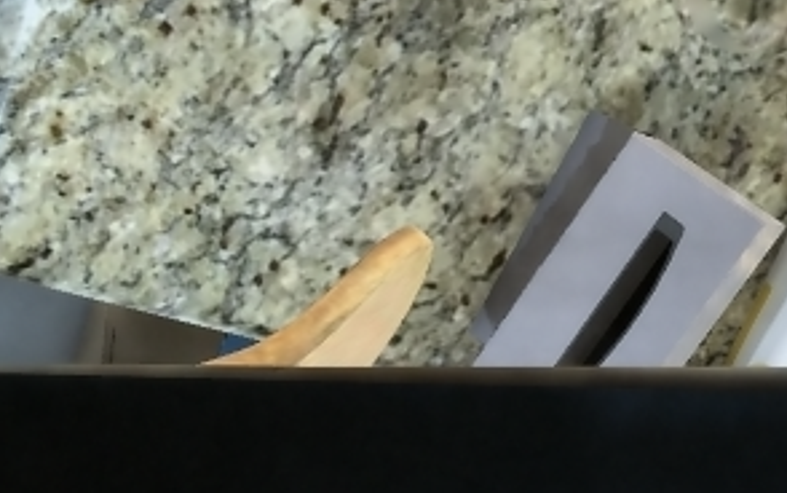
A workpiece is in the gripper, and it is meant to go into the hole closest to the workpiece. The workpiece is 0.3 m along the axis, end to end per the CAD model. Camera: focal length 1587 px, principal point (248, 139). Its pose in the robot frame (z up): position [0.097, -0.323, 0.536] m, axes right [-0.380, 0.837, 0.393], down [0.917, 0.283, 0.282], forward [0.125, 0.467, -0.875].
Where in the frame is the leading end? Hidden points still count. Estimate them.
(378, 340)

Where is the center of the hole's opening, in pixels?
(615, 314)

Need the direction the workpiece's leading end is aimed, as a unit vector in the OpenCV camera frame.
[0.30, 0.05, 0.95]

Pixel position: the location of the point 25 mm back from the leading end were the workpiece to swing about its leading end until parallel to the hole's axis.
(332, 344)

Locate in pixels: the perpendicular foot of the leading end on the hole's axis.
(378, 335)

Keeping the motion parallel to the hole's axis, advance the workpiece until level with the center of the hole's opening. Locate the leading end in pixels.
(615, 317)

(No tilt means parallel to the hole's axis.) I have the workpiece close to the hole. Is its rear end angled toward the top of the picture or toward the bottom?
Bottom

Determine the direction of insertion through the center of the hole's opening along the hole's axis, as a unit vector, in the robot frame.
[0.00, 0.82, -0.57]

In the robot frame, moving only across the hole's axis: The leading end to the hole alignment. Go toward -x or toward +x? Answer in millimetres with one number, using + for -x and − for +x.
+1.0

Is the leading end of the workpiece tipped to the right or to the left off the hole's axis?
Left

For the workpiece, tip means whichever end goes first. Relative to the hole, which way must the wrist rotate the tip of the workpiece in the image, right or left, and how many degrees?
Right, 10 degrees

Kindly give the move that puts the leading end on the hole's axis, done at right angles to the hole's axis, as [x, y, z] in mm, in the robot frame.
[-1.0, -0.2, -0.4]

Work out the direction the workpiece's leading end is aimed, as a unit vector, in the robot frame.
[0.05, 0.71, -0.70]

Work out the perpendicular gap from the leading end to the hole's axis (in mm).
1.1
